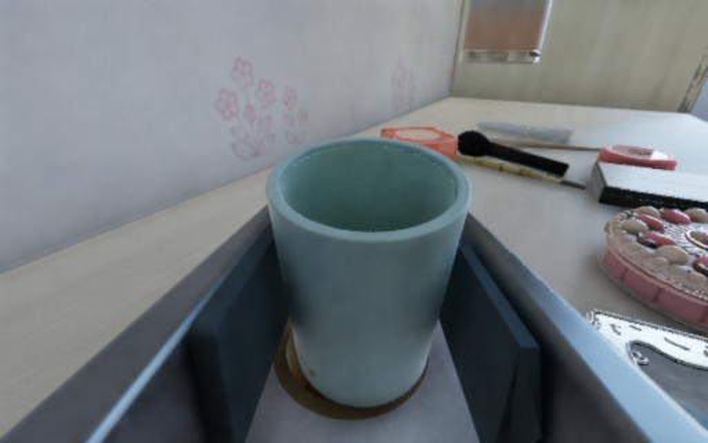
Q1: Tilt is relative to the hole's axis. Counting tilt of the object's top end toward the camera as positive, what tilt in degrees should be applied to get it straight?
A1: -9°

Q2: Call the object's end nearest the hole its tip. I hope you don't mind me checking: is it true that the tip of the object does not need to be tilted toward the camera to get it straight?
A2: No

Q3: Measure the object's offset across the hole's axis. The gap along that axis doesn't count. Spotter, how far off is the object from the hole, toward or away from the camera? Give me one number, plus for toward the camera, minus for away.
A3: +2.0 mm

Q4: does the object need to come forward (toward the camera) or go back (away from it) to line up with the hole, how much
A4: back, 2.0 mm

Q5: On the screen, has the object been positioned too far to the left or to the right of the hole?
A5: It has been positioned too far to the right.

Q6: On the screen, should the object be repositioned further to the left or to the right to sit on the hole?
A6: It should be repositioned further to the left.
